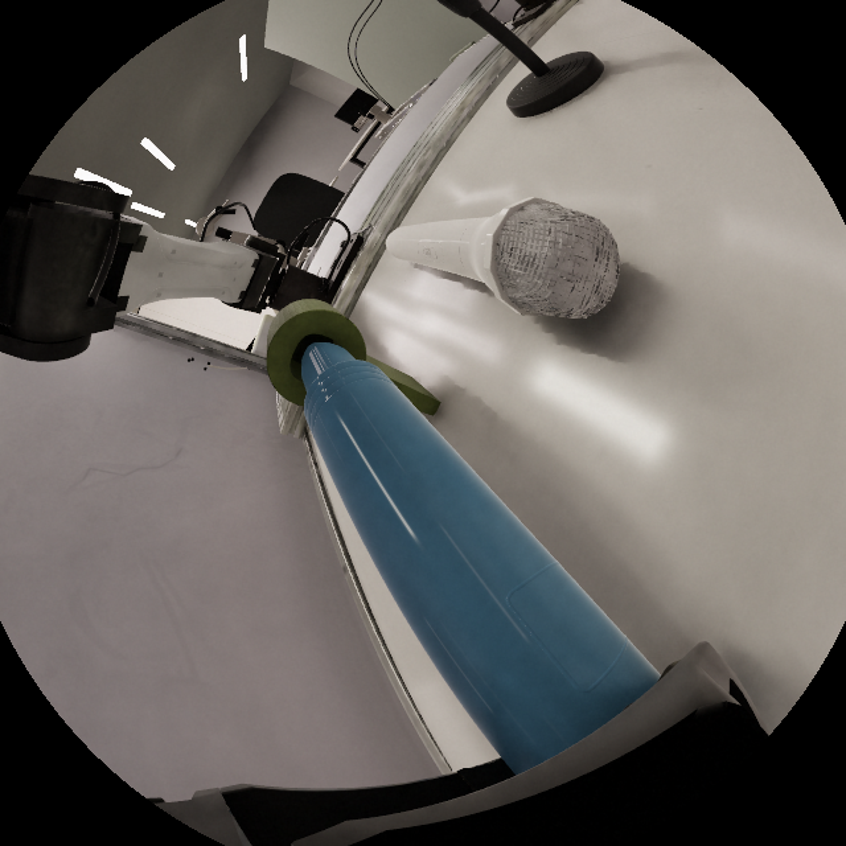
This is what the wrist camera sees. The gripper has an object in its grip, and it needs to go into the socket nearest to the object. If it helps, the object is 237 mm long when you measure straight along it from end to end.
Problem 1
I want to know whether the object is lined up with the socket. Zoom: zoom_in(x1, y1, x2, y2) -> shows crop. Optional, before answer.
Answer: zoom_in(240, 290, 410, 460)
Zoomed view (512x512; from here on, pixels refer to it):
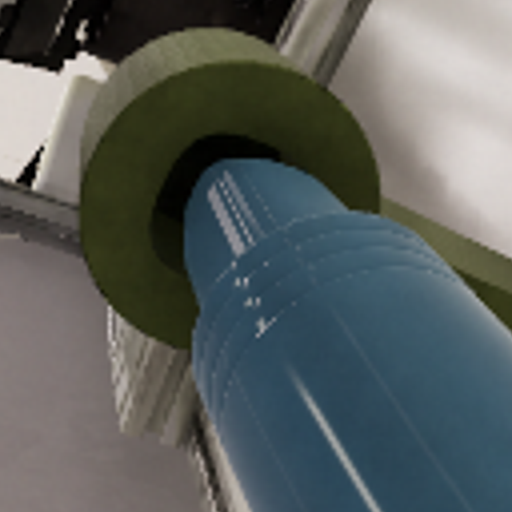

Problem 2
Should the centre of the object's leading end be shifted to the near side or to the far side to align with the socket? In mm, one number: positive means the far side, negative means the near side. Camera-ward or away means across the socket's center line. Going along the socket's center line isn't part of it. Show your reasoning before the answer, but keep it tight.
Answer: Leading end at (242, 205), socket at (233, 215)
Gap along the axis ≈ 3.3 mm
Pushed straight in, it lands at (239, 199)
Its miss has a component of 11.5 px to the near side
Scale that way ≈ 6.19 px/mm
Offset = 11.5 / 6.19 = 1.9 mm
So: 1.9

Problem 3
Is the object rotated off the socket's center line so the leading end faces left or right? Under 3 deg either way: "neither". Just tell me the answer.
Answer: neither

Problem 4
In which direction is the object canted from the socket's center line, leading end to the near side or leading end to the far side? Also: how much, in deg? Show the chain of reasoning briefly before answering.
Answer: Leading end at (242, 205)
50 mm back along its center line: (365, 401)
If it were straight, that would be at (316, 345)
The difference has a component of 76.0 px to the far side
At about 8.21 px/mm, that's 76.0 / 8.21 = 9.3 mm
Its tail end leans asin(9.3 / 50) = 11° that way, so its leading end points to the near side
So: 11 deg to the near side

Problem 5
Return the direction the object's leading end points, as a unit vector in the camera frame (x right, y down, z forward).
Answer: [-0.50, -0.58, 0.64]

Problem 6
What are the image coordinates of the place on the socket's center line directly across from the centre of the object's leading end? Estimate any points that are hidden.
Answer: (236, 221)
